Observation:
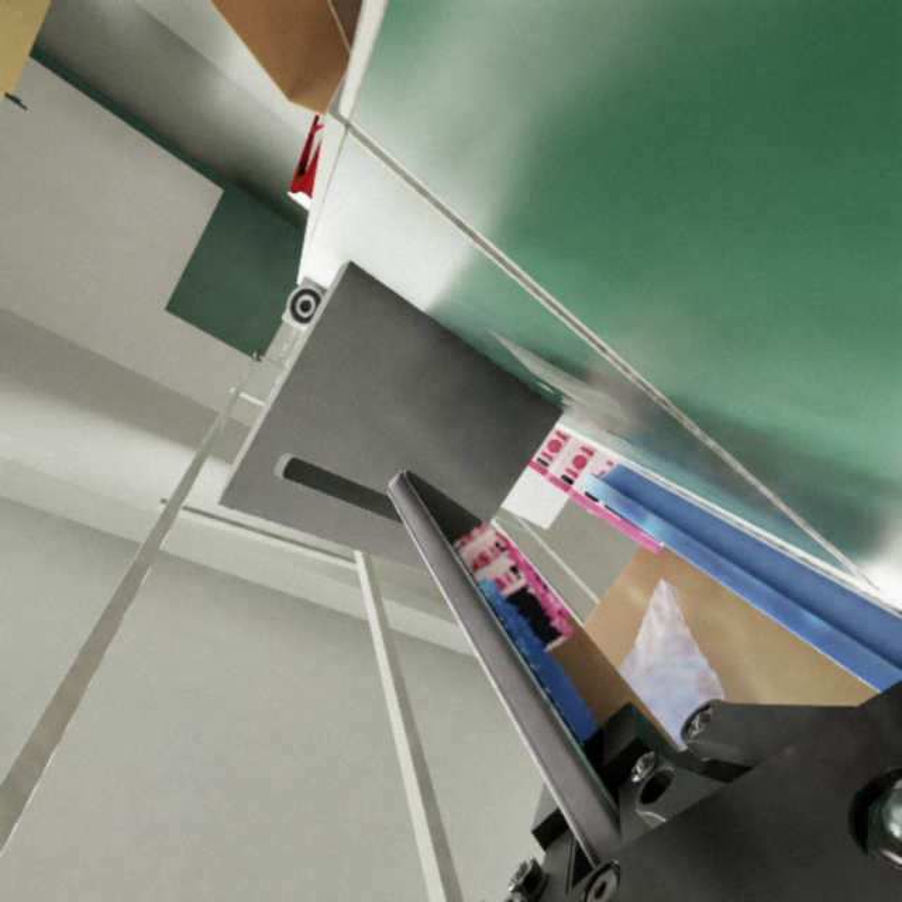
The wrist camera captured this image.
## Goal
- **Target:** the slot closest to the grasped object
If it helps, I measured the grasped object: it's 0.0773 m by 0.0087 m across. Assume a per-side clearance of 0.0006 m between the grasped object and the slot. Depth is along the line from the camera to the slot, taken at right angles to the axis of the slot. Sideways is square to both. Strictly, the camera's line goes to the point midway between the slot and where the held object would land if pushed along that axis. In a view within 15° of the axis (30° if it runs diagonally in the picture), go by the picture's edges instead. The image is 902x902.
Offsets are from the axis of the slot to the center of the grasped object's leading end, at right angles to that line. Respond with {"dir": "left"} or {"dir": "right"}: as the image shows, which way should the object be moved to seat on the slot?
{"dir": "left"}

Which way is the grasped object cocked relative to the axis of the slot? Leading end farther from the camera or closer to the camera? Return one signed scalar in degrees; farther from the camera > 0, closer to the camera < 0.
-12

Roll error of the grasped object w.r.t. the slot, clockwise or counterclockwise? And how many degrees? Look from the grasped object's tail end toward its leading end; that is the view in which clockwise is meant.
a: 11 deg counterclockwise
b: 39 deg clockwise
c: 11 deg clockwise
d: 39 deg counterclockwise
c

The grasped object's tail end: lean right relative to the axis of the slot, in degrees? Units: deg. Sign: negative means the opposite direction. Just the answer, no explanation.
+2

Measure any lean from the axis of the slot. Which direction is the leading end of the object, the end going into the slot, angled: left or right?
left

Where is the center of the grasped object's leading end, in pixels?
(455, 513)

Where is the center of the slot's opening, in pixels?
(372, 501)

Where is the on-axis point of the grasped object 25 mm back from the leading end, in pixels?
(487, 558)

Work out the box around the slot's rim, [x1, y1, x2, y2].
[279, 455, 448, 537]

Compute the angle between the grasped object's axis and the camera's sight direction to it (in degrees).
49

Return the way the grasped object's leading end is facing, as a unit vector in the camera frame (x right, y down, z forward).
[-0.43, -0.50, 0.75]

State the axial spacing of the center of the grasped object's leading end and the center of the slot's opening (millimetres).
30.8

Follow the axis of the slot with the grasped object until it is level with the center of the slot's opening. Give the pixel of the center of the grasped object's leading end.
(431, 480)

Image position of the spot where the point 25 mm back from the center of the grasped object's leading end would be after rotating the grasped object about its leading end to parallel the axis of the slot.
(480, 550)
